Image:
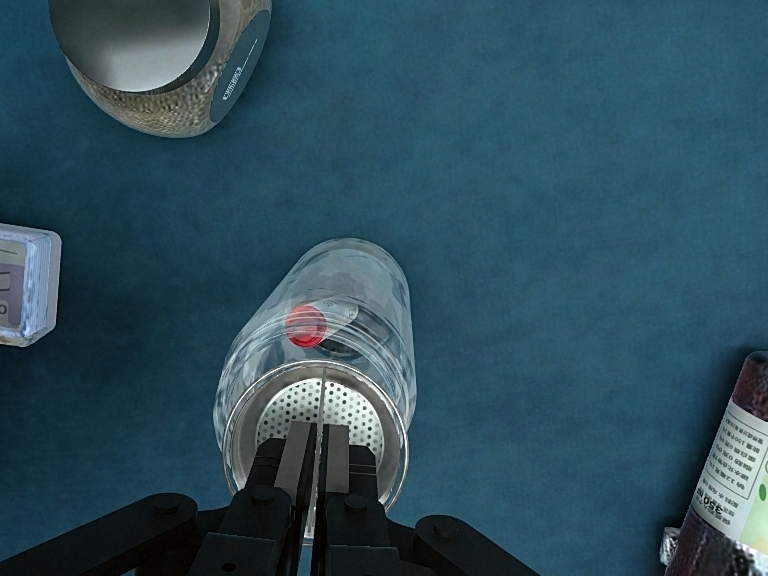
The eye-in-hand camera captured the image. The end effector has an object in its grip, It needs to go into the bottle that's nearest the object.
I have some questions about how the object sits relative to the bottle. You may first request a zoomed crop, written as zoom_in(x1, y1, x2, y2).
zoom_in(250, 236, 590, 576)
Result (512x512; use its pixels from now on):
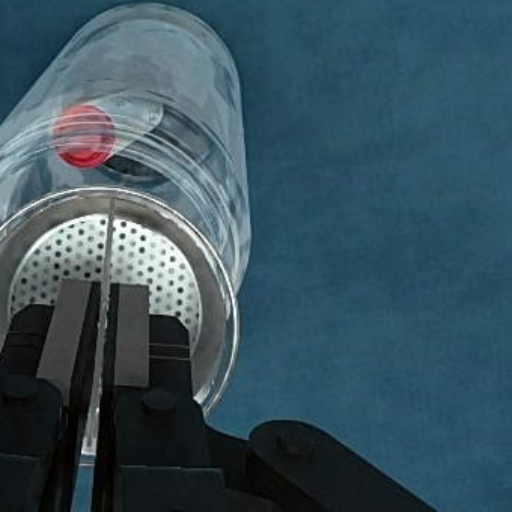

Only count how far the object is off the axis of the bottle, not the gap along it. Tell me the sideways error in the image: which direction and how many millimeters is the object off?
Right, 5 mm

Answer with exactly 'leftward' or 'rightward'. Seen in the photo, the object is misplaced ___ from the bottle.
rightward

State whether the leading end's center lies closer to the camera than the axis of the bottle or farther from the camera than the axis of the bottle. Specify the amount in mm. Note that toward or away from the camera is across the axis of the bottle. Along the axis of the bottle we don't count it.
0 mm

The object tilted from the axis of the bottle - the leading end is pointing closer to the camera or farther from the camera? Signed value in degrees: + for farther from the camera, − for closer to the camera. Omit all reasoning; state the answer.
12

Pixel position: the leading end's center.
[104, 312]

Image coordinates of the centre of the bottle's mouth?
[89, 278]

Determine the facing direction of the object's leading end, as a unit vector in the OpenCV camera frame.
[0.01, 0.03, 1.00]

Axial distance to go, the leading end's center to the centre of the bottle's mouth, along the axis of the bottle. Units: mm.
14 mm

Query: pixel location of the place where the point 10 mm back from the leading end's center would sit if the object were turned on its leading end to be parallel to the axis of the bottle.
[99, 334]

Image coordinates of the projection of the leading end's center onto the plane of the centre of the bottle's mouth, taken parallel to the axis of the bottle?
[111, 286]
